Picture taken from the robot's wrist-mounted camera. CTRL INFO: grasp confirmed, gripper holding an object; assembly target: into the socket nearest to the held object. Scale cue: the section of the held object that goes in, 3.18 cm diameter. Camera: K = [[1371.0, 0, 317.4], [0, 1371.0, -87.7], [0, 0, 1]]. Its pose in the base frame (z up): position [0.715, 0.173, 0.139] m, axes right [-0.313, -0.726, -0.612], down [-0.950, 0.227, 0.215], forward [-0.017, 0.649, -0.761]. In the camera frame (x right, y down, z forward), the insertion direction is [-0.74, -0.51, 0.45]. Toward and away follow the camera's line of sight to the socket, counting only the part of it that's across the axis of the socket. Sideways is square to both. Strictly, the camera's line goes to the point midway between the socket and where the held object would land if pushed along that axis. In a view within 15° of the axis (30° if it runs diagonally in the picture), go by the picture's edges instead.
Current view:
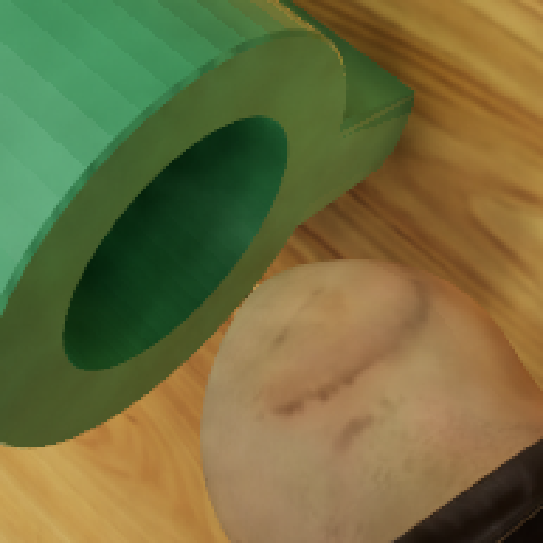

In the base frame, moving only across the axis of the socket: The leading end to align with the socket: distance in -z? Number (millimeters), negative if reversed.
-1.4
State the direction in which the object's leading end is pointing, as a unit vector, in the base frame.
[0.69, 0.67, -0.27]
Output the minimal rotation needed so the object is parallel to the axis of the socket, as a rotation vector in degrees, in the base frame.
[11, -11, 1]
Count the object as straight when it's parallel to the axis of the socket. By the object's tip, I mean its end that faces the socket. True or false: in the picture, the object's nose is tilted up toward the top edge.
True
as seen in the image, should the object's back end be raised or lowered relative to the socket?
it should be raised.
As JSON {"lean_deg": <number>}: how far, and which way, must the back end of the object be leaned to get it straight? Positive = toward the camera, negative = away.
{"lean_deg": -10}
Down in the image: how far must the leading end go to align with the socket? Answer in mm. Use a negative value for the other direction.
+2.2
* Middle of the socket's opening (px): x=182, y=244
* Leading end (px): x=267, y=289
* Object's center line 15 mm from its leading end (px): x=348, y=404
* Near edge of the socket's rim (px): x=132, y=201
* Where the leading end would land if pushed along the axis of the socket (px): x=195, y=227
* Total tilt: 15 degrees
